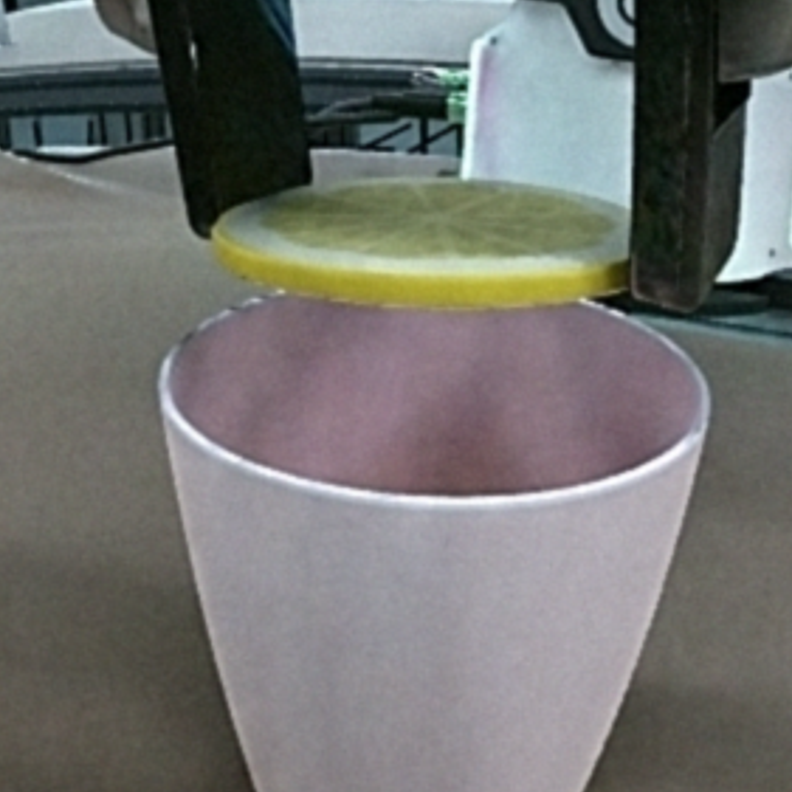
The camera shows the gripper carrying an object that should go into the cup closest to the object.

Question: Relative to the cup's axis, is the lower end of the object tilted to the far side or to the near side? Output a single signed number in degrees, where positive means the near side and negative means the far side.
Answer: 3
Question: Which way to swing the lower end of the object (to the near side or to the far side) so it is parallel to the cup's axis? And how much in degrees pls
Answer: Far side, 3 deg
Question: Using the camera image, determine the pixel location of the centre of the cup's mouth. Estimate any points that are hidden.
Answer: (435,362)
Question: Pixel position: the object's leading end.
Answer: (437,244)
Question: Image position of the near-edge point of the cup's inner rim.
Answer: (430,497)
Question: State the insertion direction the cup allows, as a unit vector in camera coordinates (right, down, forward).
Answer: [0.02, 0.81, 0.58]
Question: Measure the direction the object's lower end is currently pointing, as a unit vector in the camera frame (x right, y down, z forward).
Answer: [0.03, 0.84, 0.54]
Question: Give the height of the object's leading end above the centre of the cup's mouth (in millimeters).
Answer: 17 mm
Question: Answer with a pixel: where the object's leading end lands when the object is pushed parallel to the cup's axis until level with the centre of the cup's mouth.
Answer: (434,360)
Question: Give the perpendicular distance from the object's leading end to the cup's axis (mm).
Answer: 1 mm
